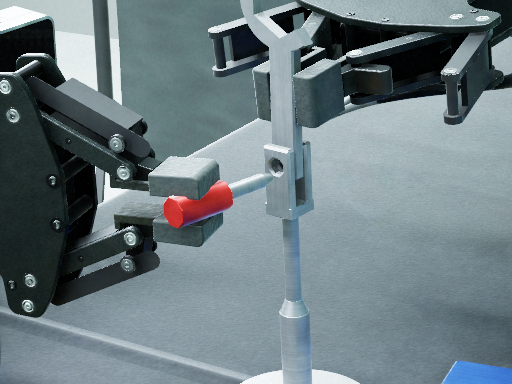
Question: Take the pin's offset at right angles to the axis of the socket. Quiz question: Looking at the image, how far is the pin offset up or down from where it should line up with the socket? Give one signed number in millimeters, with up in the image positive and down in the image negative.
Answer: -2 mm
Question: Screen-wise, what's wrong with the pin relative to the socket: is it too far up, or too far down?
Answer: It's too far down on the screen.
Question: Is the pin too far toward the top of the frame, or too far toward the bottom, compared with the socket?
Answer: Too far toward the bottom
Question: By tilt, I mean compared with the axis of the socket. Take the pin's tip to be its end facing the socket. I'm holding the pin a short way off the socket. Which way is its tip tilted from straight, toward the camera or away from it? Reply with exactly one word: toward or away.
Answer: toward
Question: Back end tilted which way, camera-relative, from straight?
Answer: Away from the camera.
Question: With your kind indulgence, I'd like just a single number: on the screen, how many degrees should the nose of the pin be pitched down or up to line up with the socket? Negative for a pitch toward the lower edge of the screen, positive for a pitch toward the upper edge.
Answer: +3°
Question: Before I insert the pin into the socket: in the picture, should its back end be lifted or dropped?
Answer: Dropped
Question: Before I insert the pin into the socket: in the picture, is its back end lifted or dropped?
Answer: Lifted
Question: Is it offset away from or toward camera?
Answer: Toward
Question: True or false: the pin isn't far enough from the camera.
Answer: True
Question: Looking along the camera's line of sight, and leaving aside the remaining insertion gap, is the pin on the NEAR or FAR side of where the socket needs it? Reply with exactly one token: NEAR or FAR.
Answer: NEAR
